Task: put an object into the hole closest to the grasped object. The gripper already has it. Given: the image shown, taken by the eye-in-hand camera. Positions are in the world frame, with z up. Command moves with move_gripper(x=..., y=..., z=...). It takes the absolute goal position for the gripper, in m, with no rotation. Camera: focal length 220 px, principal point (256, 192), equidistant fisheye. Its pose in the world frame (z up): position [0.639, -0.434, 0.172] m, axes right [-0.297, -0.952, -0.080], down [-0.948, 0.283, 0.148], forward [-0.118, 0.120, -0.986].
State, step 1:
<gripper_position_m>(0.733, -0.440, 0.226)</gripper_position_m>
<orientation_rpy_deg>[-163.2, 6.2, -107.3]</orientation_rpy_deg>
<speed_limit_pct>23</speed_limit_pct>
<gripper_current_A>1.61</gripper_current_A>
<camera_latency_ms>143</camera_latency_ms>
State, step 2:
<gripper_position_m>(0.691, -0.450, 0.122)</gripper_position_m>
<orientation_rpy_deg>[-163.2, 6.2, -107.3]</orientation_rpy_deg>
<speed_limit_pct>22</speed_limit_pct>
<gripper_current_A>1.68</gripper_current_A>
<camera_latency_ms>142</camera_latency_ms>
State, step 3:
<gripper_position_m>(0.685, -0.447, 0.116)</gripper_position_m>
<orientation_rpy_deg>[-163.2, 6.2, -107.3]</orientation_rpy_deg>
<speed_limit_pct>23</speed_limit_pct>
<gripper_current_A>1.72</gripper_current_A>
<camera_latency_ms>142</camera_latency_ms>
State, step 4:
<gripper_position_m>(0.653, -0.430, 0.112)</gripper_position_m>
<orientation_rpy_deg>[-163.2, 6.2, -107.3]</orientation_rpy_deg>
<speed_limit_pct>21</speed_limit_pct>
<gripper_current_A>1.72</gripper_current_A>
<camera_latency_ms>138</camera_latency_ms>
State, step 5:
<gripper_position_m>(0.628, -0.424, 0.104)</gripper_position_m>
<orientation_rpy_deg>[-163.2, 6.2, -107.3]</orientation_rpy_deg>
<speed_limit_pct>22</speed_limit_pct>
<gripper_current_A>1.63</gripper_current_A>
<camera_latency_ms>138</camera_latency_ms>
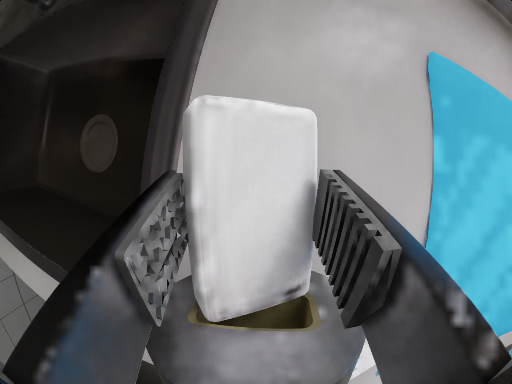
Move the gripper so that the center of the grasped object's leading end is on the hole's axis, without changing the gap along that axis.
move_gripper(x=0.628, y=-0.424, z=0.103)
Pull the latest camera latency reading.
138 ms
